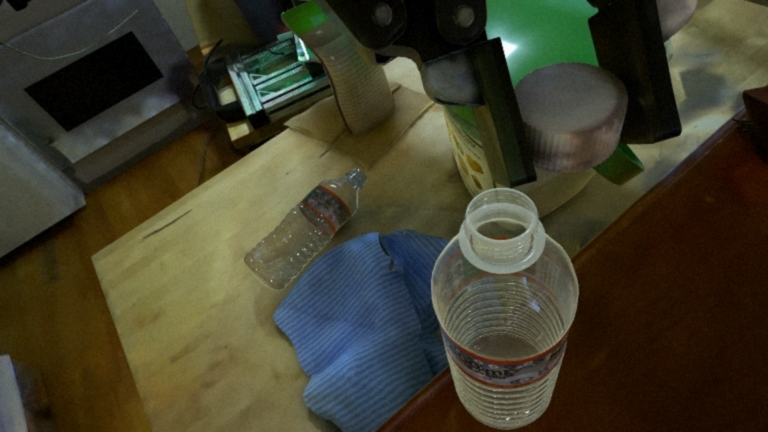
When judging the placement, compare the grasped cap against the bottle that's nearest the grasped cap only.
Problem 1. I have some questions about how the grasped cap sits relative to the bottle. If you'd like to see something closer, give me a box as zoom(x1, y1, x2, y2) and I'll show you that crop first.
zoom(410, 30, 680, 300)
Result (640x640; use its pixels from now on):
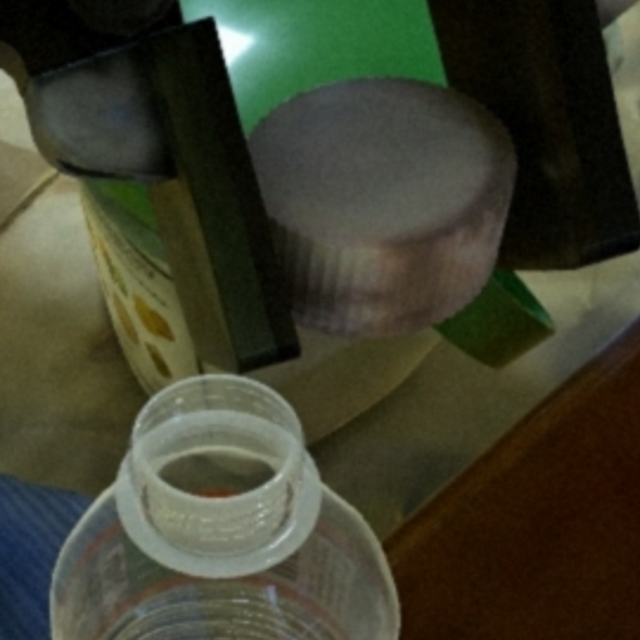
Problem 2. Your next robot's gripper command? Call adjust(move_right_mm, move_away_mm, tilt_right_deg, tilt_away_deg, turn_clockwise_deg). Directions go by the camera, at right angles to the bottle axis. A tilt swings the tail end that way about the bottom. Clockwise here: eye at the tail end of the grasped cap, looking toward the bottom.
adjust(-17.1, -5.7, 0, 1, 0)
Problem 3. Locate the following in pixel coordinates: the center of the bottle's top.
(215, 437)
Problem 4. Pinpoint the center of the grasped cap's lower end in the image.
(359, 248)
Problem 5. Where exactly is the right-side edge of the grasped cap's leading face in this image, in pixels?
(495, 249)
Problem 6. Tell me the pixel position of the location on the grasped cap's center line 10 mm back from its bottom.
(369, 186)
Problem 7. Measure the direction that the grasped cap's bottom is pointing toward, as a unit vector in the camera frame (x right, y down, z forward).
[0.21, 0.57, 0.79]
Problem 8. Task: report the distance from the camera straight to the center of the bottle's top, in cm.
16.7 cm
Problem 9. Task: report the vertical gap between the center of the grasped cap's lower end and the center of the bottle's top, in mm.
34.0 mm
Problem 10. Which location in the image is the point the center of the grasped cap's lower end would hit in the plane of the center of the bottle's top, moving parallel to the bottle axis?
(336, 413)
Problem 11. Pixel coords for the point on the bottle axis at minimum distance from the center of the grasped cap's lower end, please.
(214, 278)
